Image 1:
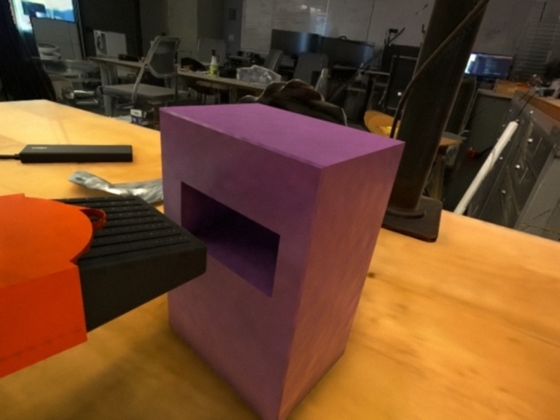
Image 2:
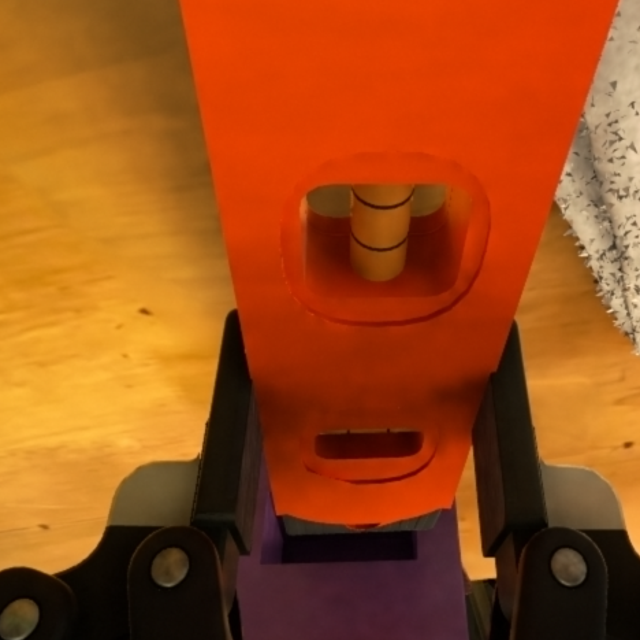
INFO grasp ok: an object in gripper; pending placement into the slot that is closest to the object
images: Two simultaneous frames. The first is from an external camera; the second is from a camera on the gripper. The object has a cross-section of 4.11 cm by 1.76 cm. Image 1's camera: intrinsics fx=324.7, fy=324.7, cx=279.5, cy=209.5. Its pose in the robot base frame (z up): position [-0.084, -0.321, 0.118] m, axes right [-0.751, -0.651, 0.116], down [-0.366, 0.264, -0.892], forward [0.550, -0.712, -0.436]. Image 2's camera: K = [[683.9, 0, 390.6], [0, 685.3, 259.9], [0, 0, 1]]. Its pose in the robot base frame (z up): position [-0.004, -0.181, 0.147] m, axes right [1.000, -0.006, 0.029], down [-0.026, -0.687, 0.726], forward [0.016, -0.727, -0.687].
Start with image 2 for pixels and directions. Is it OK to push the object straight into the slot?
Not yet. Tilt the object's back end 3 degrees to the left and 3 degrees away from the viewer, pivoting on its leading end. Move the object 5.7 mm to the left and 5.2 mm away from the viewer. Then slide it straight in.
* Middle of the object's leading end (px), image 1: (169, 229)
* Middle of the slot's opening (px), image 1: (222, 235)
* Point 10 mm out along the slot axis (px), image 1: (196, 246)
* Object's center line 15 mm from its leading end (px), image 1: (115, 242)
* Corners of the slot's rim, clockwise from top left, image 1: (180, 180), (280, 235), (271, 298), (181, 235)
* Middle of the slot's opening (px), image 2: (340, 524)
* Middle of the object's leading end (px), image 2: (360, 518)
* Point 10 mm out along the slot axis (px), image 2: (338, 510)
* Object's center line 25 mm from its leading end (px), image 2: (362, 481)
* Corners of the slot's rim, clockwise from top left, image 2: (267, 491), (415, 487), (419, 559), (260, 564)
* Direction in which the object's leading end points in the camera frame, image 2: [-0.06, 0.65, 0.76]
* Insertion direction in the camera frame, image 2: [0.01, 0.69, 0.73]
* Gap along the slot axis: 14.4 mm
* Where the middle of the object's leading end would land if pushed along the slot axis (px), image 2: (362, 538)
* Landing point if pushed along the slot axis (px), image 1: (210, 215)
